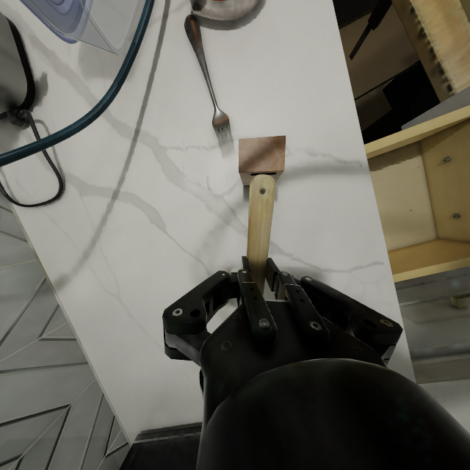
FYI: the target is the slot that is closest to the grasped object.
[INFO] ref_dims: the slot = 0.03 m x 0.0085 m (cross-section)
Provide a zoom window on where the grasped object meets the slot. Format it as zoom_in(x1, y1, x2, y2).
zoom_in(230, 140, 350, 260)
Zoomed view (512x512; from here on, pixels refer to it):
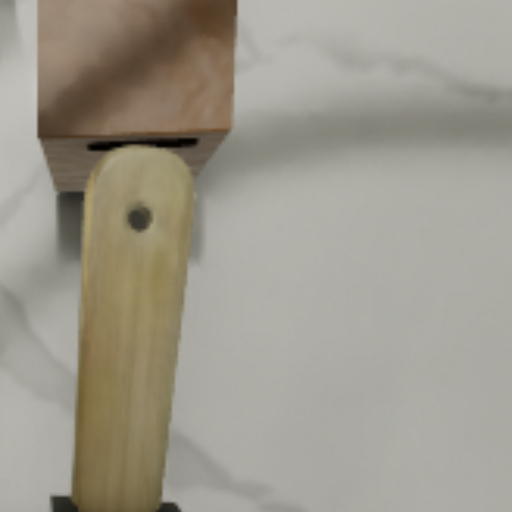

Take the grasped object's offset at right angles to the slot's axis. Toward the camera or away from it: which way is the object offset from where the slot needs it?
Toward

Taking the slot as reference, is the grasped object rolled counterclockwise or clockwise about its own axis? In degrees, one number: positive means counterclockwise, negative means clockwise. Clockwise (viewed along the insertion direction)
-8

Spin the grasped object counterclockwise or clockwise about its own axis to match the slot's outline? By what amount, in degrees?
Counterclockwise, 8 deg

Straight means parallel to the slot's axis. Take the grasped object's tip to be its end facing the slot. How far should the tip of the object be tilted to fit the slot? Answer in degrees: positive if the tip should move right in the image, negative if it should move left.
-4°

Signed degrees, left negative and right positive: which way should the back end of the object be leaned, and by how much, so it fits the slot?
+4°

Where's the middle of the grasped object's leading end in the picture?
[143, 147]

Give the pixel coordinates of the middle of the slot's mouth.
[141, 144]

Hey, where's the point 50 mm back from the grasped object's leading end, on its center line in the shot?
[126, 345]

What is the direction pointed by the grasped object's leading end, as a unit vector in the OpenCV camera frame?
[0.06, -0.99, -0.16]

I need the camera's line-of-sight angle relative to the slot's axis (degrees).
75 deg

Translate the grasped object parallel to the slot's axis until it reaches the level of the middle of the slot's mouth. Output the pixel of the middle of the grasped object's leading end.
[144, 131]
